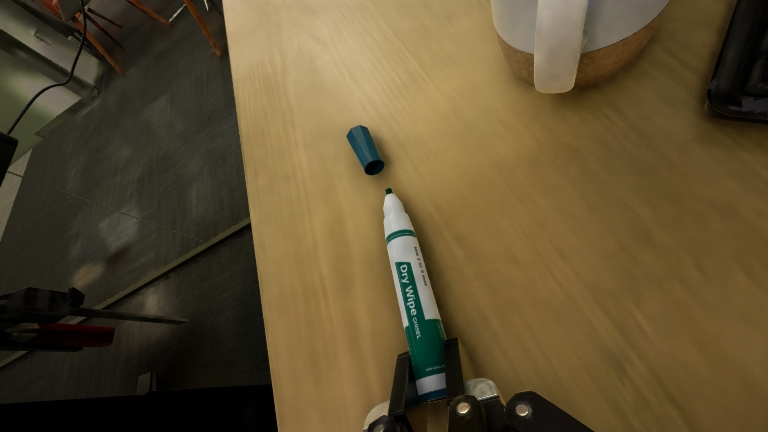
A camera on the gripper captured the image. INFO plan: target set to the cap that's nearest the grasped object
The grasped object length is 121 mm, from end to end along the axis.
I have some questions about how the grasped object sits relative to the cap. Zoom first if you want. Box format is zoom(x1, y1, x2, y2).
zoom(330, 140, 430, 240)
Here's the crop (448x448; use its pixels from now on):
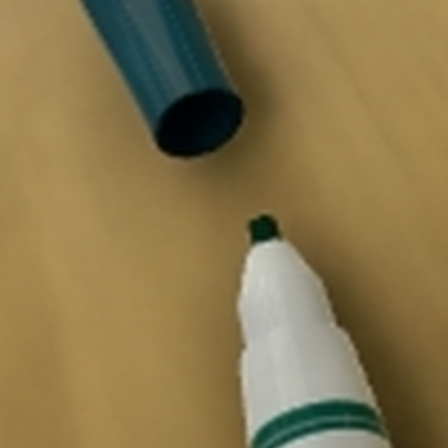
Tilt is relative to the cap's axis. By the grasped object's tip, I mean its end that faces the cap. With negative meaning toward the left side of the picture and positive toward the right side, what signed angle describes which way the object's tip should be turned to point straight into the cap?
-10°
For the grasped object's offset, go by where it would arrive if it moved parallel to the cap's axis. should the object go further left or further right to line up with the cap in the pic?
further left
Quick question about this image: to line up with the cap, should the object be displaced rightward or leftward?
It should be displaced leftward.
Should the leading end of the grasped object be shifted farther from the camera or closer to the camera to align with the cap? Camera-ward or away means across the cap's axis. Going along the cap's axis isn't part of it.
Closer
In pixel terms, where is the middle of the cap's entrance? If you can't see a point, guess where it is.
x=199, y=123
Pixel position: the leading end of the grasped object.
x=262, y=216
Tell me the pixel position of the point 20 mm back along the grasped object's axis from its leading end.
x=291, y=329
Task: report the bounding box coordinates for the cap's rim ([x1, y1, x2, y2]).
[158, 90, 240, 155]
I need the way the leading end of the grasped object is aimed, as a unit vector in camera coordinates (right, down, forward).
[-0.19, -0.81, 0.55]
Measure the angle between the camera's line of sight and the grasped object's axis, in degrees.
52
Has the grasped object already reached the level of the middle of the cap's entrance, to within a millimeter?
No
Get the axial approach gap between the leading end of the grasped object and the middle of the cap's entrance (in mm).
18.2
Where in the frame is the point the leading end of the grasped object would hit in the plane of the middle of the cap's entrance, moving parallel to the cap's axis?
x=217, y=128
